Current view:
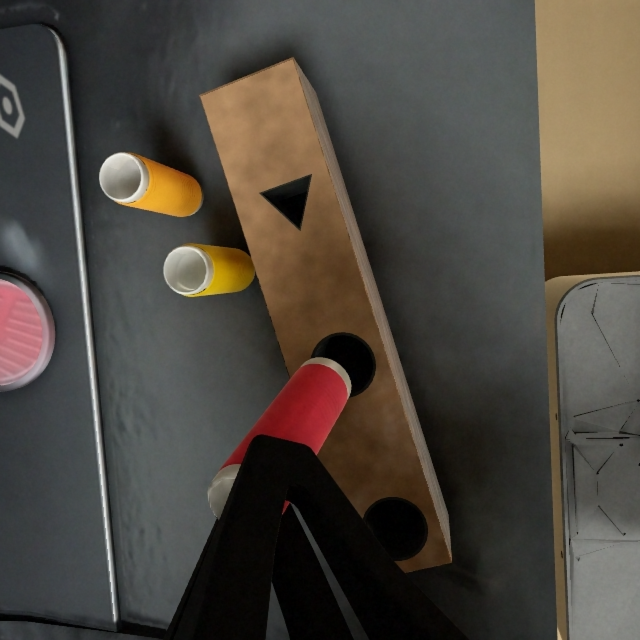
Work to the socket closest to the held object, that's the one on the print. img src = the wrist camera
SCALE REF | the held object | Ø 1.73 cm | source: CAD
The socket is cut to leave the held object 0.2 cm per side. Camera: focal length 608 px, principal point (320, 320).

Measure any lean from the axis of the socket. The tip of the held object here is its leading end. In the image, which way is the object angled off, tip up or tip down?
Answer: Tip up
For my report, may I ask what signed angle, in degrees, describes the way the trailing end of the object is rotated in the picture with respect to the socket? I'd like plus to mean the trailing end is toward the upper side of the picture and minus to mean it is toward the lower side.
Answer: -18°
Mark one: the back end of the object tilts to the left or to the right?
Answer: left
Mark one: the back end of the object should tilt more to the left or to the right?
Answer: right
